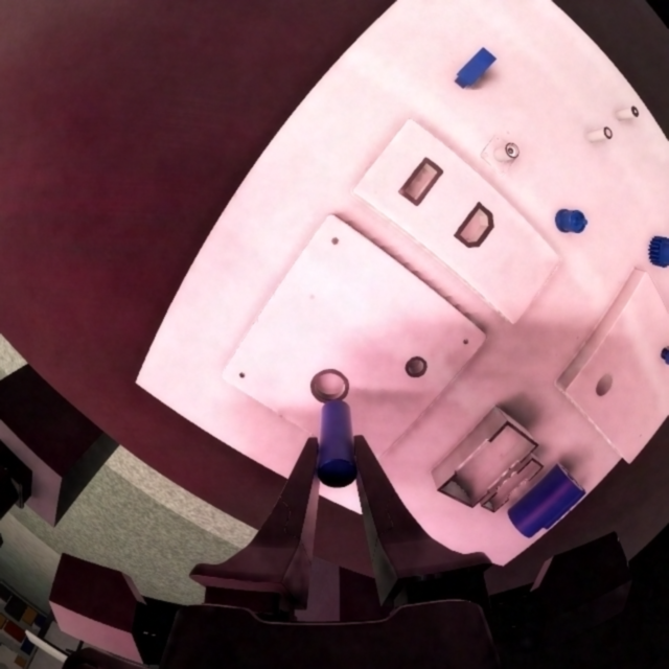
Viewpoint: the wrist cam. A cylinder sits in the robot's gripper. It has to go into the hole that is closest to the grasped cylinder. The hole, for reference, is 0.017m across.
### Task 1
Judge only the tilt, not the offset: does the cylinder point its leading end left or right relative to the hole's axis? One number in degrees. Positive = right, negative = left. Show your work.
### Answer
Leading end at (336, 412)
30 mm back along its center line: (336, 446)
If it were straight, that would be at (336, 446)
The difference has a component of 0.2 px right
At about 2.24 px/mm, that's 0.2 / 2.24 = 0.1 mm
Its tail end leans asin(0.1 / 30) = 0° that way
So: 0
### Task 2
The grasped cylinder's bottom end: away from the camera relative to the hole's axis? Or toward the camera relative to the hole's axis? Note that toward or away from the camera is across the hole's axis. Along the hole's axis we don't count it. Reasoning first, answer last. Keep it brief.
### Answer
Leading end at (336, 412), hole at (329, 387)
Gap along the axis ≈ 16.8 mm
Pushed straight in, it lands at (336, 396)
Its miss has a component of 9.6 px away from the camera
Scale that way ≈ 1.55 px/mm
Offset = 9.6 / 1.55 = 6.2 mm
So: Away
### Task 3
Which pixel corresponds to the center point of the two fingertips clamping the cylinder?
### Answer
(332, 442)
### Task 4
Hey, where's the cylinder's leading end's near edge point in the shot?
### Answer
(336, 398)
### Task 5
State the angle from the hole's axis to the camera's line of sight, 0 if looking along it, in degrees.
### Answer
27 degrees
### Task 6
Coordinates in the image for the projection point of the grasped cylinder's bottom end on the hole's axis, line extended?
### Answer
(329, 402)
